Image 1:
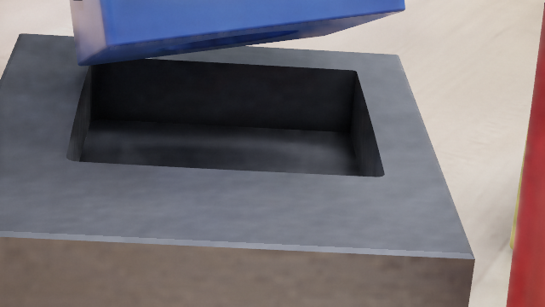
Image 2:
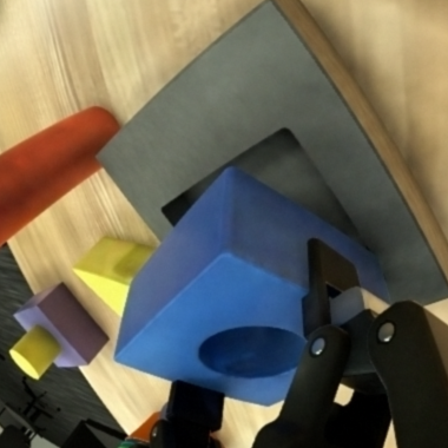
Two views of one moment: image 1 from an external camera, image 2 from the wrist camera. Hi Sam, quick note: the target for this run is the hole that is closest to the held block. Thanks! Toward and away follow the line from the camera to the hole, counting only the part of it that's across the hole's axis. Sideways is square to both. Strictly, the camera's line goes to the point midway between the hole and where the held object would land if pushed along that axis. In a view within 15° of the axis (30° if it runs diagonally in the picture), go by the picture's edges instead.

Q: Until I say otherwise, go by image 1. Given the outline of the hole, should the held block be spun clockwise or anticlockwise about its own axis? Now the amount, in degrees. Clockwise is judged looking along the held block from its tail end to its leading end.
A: 12° clockwise

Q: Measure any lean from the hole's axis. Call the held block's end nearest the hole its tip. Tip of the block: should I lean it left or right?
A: Left.

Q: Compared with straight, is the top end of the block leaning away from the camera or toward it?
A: Away

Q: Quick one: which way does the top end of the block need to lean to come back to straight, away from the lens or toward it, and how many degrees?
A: Toward the lens, 21°

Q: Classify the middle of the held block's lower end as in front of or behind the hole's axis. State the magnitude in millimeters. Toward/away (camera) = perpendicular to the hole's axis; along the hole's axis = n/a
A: 0.7 mm behind

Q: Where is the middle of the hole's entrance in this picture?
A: (225,111)

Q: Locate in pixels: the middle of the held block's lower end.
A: (229,40)

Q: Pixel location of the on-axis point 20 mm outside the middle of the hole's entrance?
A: (229,41)

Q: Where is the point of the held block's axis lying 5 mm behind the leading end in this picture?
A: (227,22)

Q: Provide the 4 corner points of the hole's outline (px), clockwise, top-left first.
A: (90,55), (356,70), (387,177), (63,161)

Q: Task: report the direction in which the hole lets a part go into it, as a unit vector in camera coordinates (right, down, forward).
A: [-0.07, 0.92, 0.39]

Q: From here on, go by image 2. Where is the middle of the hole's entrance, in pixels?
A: (267,244)

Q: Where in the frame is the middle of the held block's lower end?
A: (252,272)

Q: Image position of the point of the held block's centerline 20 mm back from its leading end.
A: (253,313)

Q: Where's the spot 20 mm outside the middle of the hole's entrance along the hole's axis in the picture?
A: (251,271)

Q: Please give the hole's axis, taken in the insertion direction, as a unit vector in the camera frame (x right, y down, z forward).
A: [0.35, -0.50, 0.79]

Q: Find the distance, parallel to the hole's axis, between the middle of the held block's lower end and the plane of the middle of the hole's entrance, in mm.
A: 19.9 mm

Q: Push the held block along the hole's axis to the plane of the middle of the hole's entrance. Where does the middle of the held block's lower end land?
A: (268,245)

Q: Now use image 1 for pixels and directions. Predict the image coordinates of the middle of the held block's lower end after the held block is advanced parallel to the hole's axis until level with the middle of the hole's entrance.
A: (225,110)

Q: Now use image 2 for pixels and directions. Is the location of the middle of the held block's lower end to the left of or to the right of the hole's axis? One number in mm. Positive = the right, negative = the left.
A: 0.6

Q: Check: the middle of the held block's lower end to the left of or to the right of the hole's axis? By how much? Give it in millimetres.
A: 0.6 mm right
